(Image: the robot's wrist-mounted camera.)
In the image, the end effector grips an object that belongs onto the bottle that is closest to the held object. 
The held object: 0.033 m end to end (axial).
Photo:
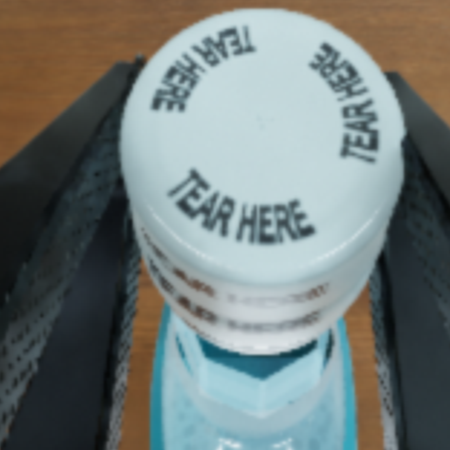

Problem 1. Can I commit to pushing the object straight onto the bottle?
Not yet. Tilt the object's tail end 11° to the far side, pivoting on its leading end. Then push it straight on.

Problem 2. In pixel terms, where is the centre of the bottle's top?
(256, 295)

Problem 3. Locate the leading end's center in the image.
(258, 224)

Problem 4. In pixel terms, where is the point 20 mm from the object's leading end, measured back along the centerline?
(260, 168)

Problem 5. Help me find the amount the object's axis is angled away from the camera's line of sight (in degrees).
18°

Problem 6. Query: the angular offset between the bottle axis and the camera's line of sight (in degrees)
24°

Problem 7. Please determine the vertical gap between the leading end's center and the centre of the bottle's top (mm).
20.9 mm

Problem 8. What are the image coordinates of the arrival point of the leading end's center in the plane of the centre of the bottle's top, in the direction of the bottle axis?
(255, 292)

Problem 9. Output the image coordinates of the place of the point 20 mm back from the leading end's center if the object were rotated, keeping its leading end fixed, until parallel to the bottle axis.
(261, 139)
